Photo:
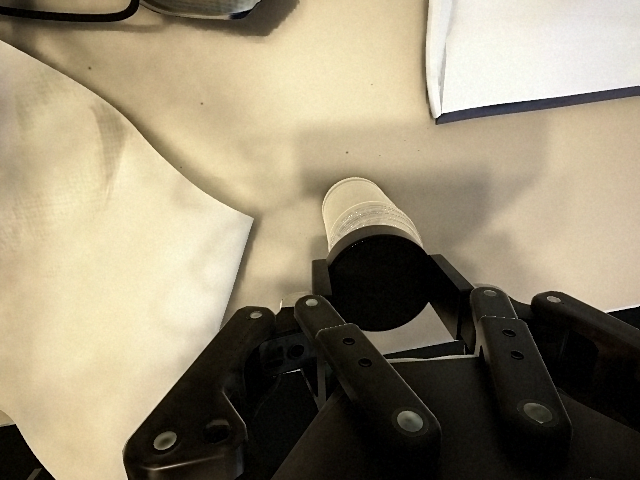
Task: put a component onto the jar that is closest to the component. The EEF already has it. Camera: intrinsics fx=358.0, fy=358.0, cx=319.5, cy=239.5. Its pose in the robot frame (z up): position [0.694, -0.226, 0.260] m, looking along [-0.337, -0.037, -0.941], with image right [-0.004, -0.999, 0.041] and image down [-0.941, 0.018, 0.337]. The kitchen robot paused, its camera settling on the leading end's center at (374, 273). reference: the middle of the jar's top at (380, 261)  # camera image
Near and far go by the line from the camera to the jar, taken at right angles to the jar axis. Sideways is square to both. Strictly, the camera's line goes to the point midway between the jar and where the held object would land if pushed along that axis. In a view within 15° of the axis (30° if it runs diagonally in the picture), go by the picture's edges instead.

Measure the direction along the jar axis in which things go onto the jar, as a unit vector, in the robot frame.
[0.00, 0.00, -1.00]

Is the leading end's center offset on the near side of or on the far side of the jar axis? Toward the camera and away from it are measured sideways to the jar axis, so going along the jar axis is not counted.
far side

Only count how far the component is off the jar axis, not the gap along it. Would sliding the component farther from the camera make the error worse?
Yes

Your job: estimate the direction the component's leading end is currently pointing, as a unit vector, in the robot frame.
[0.05, 0.01, -1.00]

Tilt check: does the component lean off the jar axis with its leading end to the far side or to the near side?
near side

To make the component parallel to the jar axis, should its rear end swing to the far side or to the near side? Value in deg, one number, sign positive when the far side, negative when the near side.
-3

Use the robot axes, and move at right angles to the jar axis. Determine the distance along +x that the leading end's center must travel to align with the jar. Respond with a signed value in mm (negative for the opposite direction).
4.3

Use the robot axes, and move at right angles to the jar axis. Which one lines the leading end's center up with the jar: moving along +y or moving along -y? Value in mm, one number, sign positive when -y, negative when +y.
3.5
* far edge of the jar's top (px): (397, 296)
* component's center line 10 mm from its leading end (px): (379, 283)
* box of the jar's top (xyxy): [336, 219, 424, 300]
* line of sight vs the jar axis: 26°
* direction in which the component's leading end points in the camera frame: [-0.05, -0.38, 0.92]
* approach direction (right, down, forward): [-0.04, -0.34, 0.94]
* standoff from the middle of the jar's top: 4.4 mm
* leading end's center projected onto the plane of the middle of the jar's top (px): (373, 269)
